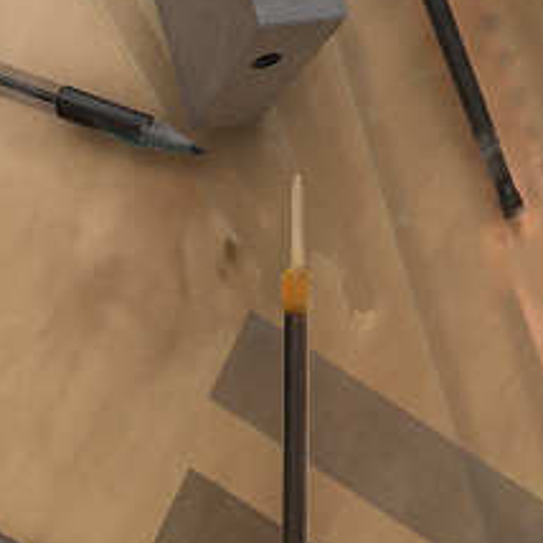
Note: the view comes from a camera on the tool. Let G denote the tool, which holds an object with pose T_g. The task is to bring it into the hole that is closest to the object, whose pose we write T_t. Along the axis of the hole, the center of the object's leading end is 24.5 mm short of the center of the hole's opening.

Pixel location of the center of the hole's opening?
x=266, y=61
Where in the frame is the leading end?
x=297, y=175
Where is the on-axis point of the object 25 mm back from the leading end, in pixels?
x=296, y=291
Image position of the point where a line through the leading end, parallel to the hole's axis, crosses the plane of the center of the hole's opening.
x=267, y=60
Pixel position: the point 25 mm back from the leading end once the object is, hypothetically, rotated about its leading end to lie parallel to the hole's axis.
x=327, y=288
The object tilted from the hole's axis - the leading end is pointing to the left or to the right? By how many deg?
16 deg right
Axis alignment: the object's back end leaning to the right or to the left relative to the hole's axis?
Left
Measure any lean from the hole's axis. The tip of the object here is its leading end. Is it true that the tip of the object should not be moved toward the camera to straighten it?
No
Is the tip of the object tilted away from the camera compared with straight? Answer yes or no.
yes
